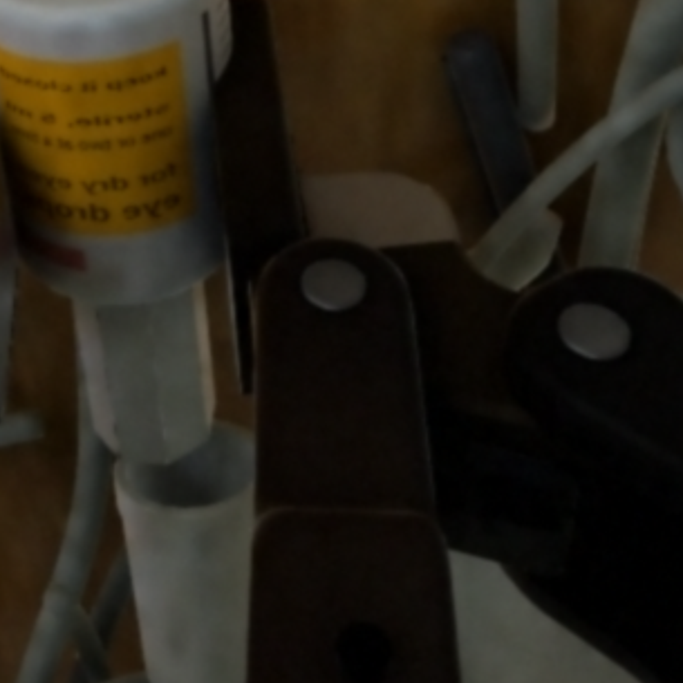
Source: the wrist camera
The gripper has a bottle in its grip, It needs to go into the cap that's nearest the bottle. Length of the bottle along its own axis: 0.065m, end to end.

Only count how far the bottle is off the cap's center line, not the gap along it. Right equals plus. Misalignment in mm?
-4 mm

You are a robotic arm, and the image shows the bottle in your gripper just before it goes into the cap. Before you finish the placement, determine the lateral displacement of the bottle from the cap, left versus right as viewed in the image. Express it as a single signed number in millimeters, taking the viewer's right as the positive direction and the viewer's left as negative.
-4 mm

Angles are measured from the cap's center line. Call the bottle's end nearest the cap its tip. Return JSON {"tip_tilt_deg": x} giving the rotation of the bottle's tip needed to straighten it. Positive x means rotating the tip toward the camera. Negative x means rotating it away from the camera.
{"tip_tilt_deg": 15}

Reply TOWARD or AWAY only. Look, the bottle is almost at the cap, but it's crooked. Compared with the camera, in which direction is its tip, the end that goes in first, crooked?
AWAY
